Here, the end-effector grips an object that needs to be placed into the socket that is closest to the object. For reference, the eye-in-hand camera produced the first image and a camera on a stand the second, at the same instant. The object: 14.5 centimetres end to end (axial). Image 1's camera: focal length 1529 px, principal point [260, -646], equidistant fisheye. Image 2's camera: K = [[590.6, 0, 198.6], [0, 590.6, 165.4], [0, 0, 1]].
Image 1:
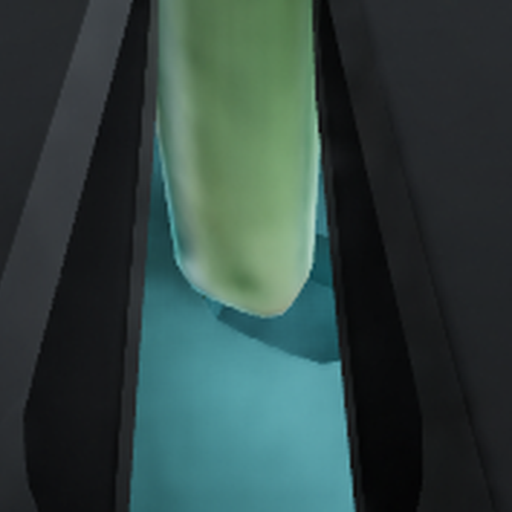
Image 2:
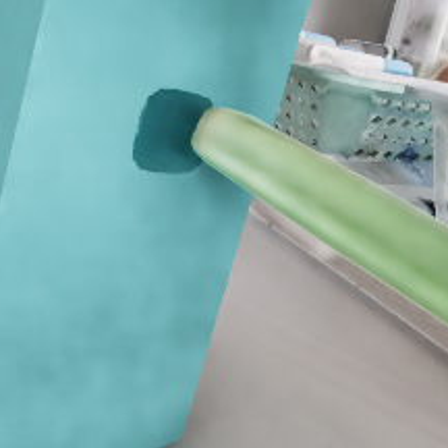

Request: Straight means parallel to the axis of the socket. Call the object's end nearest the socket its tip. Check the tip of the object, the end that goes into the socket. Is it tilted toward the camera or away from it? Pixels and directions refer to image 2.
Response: Toward the camera
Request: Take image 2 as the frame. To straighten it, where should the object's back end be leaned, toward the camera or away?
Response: It should be leaned toward the camera.
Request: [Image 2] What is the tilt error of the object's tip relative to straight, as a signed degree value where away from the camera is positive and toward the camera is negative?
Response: -6.9°
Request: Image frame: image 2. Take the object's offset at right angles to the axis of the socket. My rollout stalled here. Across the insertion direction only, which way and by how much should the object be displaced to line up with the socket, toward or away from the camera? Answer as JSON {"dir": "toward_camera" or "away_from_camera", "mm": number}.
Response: {"dir": "toward_camera", "mm": 4.6}
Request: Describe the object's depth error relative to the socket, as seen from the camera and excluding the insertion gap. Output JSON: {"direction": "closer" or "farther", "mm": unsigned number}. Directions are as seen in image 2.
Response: {"direction": "farther", "mm": 4.6}
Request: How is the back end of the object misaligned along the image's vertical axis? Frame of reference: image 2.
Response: Tilted down
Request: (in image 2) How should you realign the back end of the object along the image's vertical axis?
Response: Tilt it up
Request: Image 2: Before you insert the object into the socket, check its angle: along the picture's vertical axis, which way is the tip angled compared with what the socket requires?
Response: Up
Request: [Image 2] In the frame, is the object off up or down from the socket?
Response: up
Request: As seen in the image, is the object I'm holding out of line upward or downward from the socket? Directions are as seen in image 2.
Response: upward
